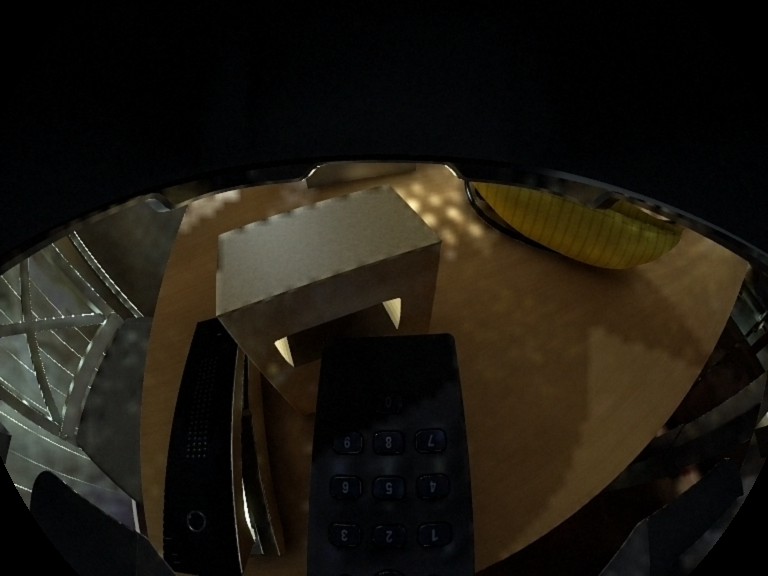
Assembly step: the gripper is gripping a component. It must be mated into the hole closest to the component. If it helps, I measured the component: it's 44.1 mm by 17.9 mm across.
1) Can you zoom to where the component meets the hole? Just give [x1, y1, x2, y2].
[270, 166, 680, 576]
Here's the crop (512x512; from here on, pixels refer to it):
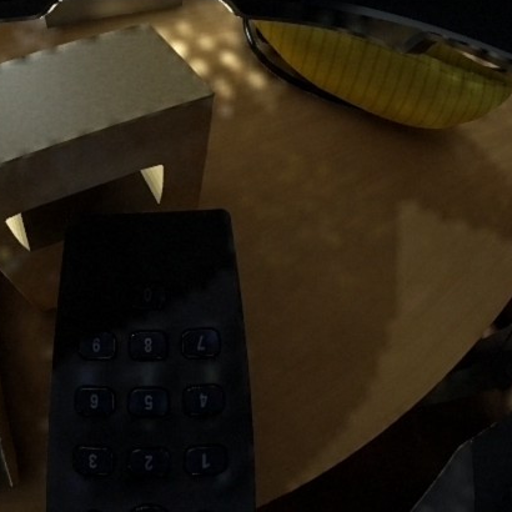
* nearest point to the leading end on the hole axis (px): (104, 245)
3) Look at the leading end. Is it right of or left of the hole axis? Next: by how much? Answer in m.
right, 0.0138 m
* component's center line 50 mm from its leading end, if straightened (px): (235, 386)
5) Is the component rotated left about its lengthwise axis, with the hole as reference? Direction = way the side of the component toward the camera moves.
yes
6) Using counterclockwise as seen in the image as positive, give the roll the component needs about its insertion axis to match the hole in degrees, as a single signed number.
-2
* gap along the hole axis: 0.0126 m
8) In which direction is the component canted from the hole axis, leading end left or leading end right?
right
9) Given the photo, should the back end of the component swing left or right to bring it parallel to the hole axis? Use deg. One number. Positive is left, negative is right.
-23
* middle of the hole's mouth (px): (90, 211)
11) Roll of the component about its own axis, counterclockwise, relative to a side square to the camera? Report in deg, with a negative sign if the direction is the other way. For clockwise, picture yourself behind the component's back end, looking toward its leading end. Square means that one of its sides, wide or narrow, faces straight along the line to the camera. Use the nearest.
3
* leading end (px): (149, 225)
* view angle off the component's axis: 62°
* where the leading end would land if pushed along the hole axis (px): (132, 192)
